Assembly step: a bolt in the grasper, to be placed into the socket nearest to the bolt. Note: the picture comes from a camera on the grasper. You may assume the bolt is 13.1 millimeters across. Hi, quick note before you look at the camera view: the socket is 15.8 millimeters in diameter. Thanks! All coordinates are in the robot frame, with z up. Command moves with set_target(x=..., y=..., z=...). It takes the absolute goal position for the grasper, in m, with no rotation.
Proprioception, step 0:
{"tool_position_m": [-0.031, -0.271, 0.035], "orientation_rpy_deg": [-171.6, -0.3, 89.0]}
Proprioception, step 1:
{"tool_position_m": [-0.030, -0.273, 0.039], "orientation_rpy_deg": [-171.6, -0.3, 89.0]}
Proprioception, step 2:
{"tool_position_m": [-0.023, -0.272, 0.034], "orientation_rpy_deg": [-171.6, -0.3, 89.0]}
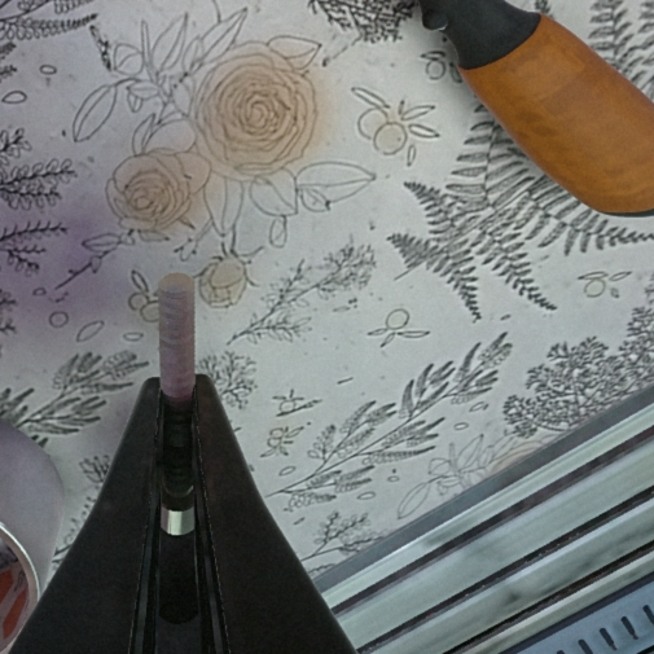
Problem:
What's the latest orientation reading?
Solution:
[-171.6, -0.3, 89.0]

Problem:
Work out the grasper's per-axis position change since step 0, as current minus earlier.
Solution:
[0.008, -0.001, -0.001]
